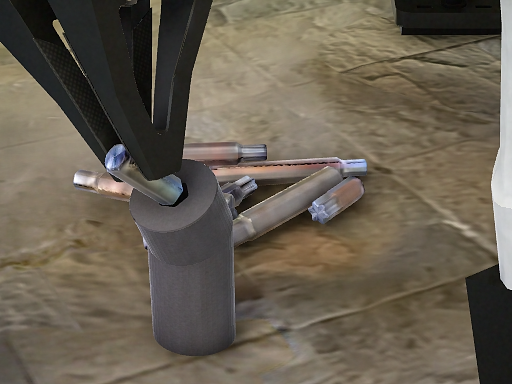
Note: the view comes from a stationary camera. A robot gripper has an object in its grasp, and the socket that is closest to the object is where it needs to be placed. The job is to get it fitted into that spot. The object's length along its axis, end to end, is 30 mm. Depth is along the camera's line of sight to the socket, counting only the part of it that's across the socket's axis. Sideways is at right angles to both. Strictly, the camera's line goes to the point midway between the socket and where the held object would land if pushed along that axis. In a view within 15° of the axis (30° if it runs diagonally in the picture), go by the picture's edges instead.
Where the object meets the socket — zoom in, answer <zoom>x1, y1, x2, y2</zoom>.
<zoom>100, 70, 240, 210</zoom>
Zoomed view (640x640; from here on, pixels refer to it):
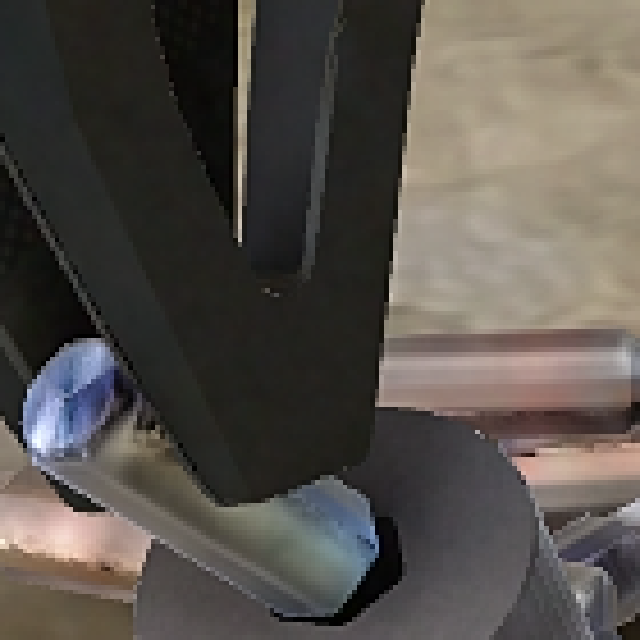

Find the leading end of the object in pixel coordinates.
(330, 560)

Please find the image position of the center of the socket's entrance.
(332, 567)

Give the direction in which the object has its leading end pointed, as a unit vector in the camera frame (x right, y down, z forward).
[0.59, 0.40, 0.70]

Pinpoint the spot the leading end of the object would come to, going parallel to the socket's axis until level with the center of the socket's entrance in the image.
(337, 574)

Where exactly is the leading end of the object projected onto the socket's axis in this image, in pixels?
(325, 552)

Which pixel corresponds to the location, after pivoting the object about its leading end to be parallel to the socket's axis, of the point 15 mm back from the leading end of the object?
(270, 437)

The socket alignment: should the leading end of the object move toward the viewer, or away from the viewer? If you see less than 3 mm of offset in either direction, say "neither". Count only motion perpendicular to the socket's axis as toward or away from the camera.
neither

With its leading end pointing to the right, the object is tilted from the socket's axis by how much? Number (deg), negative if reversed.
+23.6

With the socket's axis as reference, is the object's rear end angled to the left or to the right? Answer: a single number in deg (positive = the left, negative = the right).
+23.6
